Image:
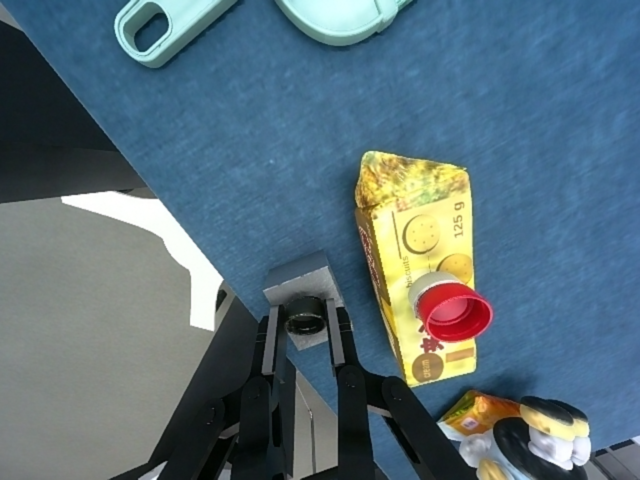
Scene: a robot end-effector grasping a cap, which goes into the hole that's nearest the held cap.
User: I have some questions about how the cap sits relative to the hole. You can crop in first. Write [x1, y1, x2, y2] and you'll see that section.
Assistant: [240, 250, 340, 350]
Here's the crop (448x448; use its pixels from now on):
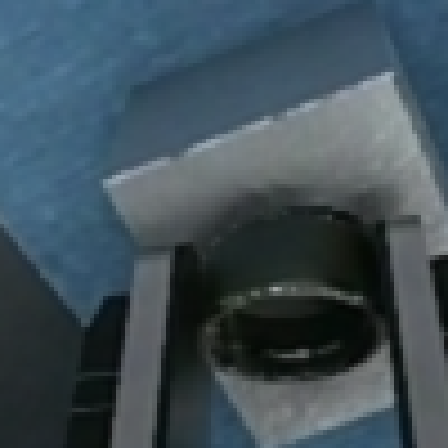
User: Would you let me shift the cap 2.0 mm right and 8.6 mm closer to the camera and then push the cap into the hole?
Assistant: Not yet. That move goes the wrong way. Swing the cap's tail end 19° closer to the camera, pivoting on its leading end. Shift the cap 2.0 mm right and 8.6 mm farther from the camera. Then slide it straight in.
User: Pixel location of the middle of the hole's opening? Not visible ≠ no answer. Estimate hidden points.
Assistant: (304, 278)
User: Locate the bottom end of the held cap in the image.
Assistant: (291, 261)
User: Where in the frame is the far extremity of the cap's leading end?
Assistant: (293, 307)
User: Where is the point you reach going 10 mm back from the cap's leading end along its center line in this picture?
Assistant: (292, 326)
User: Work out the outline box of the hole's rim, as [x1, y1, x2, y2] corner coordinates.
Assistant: [215, 205, 392, 347]
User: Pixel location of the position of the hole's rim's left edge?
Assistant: (215, 284)
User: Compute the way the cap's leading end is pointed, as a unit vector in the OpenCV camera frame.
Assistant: [-0.08, -0.63, 0.77]
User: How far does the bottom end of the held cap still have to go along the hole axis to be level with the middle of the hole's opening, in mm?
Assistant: 5.8 mm
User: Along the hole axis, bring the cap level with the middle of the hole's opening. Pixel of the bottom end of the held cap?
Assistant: (290, 235)
